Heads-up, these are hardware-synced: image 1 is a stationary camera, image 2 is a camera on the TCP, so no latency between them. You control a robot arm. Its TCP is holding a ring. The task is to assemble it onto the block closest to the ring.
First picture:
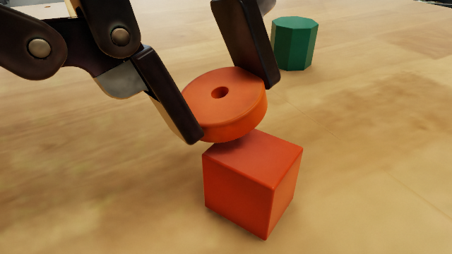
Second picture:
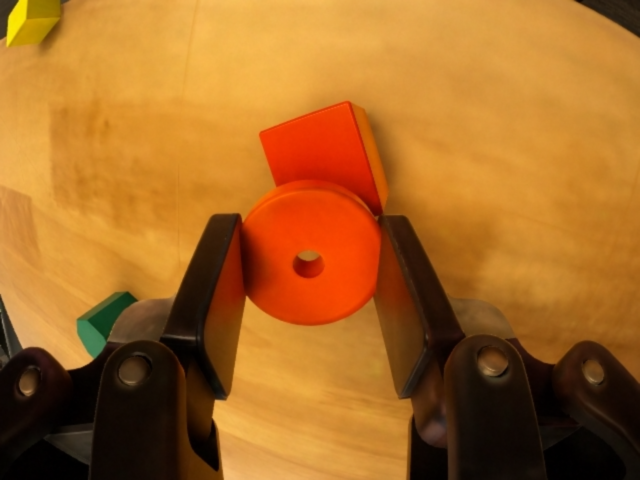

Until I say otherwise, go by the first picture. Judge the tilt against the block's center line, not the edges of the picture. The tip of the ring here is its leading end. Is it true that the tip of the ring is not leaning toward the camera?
Yes

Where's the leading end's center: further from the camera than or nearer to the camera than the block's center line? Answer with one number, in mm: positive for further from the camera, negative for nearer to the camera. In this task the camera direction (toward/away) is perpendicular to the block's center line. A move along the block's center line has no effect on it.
14.1

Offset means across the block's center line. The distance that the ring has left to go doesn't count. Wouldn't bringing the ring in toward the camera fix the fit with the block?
Yes

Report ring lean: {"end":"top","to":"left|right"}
{"end":"top","to":"left"}
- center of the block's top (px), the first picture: (253, 149)
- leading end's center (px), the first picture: (224, 110)
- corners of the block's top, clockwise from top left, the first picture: (199, 154), (237, 120), (304, 145), (274, 189)
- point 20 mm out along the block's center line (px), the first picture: (256, 108)
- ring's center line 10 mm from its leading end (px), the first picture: (218, 92)
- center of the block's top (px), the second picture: (318, 171)
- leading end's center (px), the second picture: (310, 248)
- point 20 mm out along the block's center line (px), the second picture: (294, 185)
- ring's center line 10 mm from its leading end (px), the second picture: (310, 265)
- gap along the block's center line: 9.5 mm
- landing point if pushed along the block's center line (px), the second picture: (319, 236)
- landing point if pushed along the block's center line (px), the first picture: (224, 128)

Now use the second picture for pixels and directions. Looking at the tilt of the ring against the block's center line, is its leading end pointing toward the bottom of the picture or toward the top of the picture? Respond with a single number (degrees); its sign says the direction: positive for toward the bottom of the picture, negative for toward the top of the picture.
-2

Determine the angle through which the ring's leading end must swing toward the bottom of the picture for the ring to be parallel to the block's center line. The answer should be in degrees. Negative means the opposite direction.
2
